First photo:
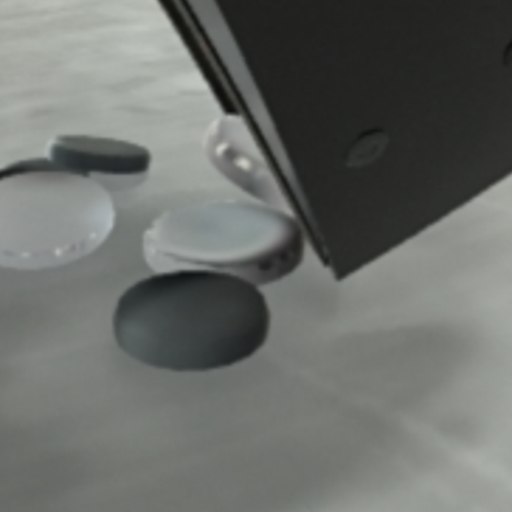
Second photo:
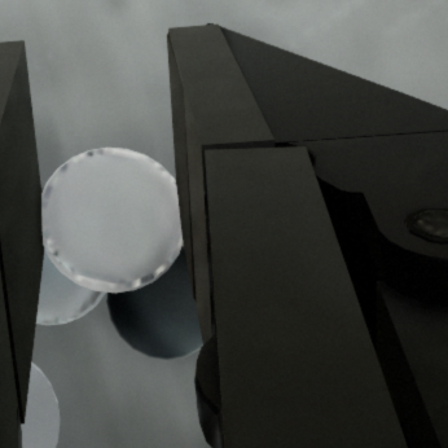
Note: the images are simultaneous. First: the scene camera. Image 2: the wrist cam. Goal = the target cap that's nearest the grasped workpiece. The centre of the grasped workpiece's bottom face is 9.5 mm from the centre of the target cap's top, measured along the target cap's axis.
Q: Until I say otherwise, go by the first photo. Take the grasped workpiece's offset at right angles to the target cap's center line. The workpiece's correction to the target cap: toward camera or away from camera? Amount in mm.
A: Away from camera, 9 mm.
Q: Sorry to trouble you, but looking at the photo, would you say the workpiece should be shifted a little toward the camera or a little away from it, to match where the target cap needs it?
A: away
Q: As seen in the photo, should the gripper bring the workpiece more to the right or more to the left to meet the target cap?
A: It should bring it more to the left.
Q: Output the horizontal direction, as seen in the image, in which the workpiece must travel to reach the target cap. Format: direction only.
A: left
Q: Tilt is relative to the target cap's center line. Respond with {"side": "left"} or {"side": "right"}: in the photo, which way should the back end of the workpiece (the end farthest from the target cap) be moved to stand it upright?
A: {"side": "left"}
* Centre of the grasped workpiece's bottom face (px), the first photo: [288, 179]
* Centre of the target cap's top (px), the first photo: [224, 228]
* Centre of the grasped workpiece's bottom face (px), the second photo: [111, 220]
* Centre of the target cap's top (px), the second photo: [47, 255]
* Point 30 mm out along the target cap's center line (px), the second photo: [8, 275]
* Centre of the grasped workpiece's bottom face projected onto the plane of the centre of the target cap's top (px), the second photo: [116, 218]
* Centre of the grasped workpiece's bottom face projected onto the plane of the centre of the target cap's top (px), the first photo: [287, 263]
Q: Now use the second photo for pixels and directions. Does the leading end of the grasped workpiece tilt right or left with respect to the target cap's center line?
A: Left
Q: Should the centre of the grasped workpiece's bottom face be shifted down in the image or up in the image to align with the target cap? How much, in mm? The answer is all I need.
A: 5 mm down
